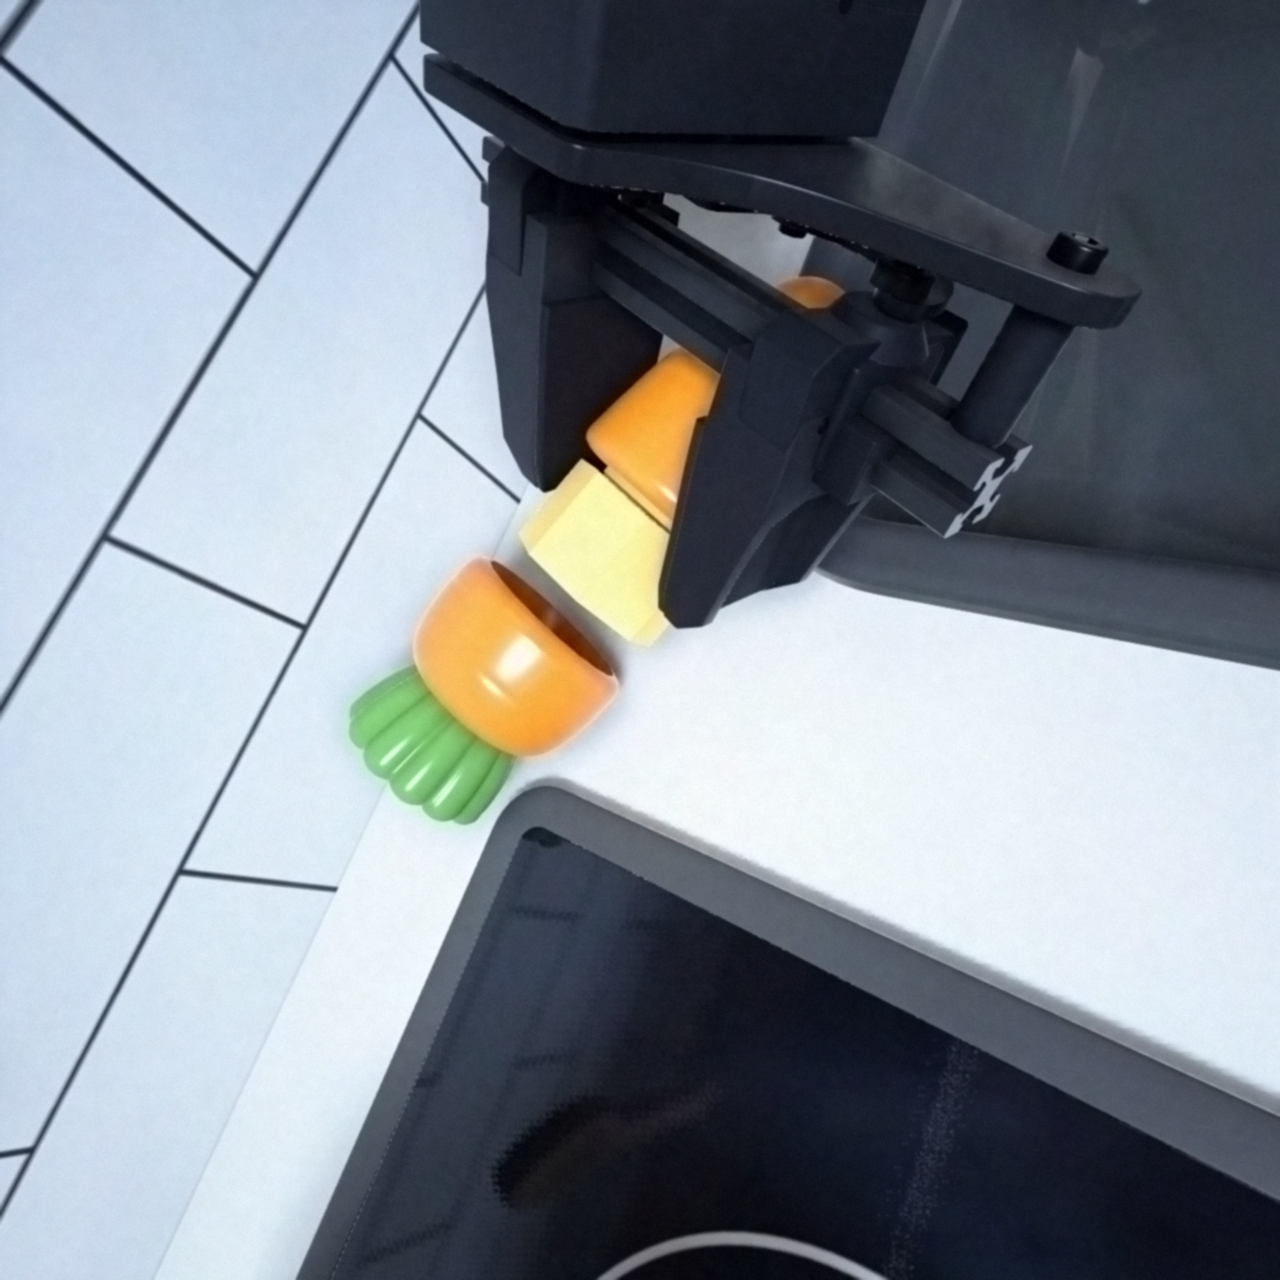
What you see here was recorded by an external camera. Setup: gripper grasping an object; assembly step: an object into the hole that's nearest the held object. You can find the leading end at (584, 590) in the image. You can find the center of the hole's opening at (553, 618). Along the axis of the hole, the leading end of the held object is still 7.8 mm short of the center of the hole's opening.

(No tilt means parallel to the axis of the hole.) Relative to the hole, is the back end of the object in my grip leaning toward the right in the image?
No
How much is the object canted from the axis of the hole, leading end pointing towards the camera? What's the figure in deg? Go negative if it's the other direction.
-4
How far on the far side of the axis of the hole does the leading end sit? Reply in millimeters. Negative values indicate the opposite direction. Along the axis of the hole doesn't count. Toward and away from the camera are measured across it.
-0.4
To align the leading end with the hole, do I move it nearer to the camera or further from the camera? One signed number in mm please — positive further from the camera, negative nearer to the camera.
0.4
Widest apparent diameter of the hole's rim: 167 px
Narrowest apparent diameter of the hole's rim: 20 px
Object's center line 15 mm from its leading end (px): (638, 529)
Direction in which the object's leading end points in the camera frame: [-0.66, 0.74, 0.14]
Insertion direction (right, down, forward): [-0.69, 0.72, 0.06]
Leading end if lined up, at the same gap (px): (582, 588)
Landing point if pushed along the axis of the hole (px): (555, 621)
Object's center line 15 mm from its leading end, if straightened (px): (641, 531)
